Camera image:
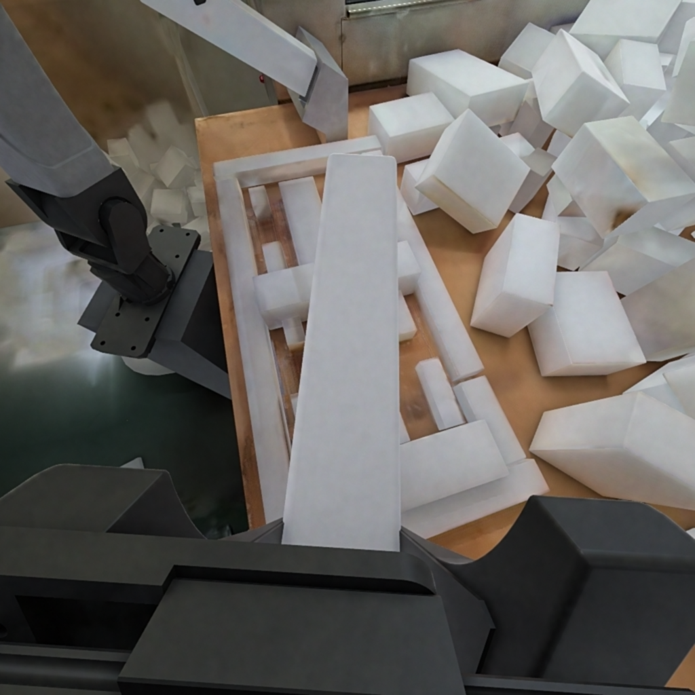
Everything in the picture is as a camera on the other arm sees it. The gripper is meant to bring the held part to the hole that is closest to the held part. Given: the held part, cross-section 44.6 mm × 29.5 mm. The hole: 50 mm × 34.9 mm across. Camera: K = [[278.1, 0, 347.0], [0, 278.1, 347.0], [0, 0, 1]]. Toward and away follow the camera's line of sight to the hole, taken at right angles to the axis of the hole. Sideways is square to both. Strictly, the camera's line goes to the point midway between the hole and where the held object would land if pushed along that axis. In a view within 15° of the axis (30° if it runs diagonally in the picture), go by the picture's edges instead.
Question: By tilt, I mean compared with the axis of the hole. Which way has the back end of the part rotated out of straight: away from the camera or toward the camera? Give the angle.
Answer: Away from the camera, 5°
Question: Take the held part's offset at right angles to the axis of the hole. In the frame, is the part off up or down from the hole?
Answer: up
